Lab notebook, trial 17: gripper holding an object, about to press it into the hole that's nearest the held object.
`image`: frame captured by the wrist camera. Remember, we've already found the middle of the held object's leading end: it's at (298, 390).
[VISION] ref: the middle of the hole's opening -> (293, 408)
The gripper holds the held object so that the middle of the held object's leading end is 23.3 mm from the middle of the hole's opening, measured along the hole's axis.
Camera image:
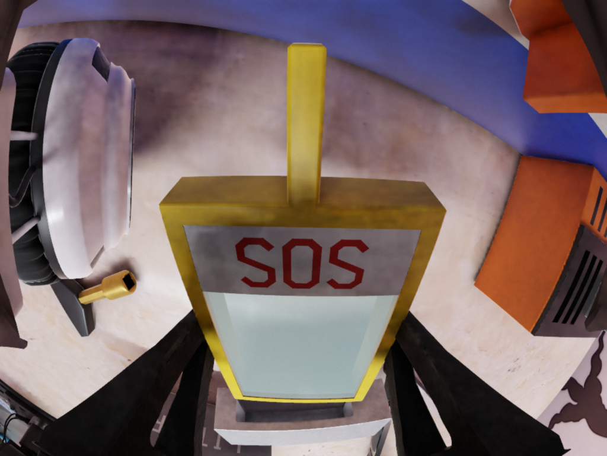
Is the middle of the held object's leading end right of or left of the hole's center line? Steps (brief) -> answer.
Leading end at (298, 390), hole at (293, 408)
Gap along the axis ≈ 23.3 mm
Pushed straight in, it lands at (298, 403)
Its miss has a component of 5.1 px right
Scale that way ≈ 1.63 px/mm
Offset = 5.1 / 1.63 = 3.1 mm
Answer: Right

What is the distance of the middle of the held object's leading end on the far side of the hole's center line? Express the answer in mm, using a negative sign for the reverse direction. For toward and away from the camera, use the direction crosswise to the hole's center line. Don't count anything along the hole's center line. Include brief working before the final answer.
Leading end at (298, 390), hole at (293, 408)
Gap along the axis ≈ 23.3 mm
Pushed straight in, it lands at (298, 403)
Its miss has a component of 5.6 px away from the camera
Scale that way ≈ 1.45 px/mm
Offset = 5.6 / 1.45 = 3.9 mm
Answer: 3.9

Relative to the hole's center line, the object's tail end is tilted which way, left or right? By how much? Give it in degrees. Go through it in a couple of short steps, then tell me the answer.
Leading end at (298, 390)
50 mm back along its center line: (299, 345)
If it were straight, that would be at (298, 346)
The difference has a component of 1.6 px right
At about 2.47 px/mm, that's 1.6 / 2.47 = 0.6 mm
Its tail end leans asin(0.6 / 50) = 1° that way, so its leading end points left
Answer: 1 deg right

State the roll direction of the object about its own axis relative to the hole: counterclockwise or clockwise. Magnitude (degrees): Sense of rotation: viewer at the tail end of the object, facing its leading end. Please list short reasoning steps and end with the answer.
Across its leading end, its midline runs from (235, 386) to (361, 388)
Matched to the hole, that would run from (235, 390) to (360, 384)
So it's rolled about 4° clockwise
Answer: 4 deg clockwise

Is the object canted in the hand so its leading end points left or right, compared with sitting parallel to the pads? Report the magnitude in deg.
1 deg left
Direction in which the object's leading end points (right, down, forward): [-0.02, 0.82, 0.57]
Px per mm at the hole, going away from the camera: 1.5
